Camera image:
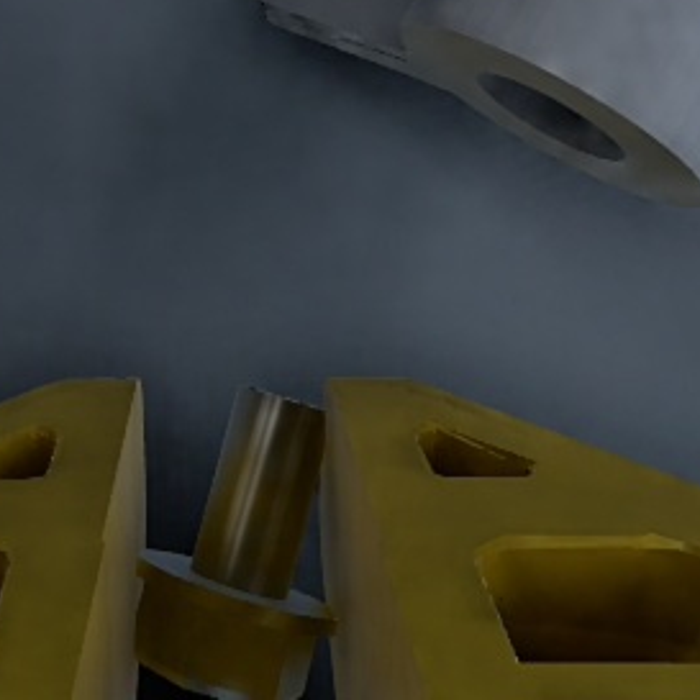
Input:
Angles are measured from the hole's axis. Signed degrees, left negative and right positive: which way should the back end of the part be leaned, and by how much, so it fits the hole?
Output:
-16°
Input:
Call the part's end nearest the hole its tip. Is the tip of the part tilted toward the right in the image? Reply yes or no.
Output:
no
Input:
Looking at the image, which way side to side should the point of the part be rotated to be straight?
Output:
Right
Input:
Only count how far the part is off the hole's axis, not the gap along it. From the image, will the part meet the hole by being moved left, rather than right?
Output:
No
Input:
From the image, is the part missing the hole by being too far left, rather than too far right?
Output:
Yes
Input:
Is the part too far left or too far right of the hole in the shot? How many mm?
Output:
Left, 5 mm
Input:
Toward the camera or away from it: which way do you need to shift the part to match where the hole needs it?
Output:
Toward
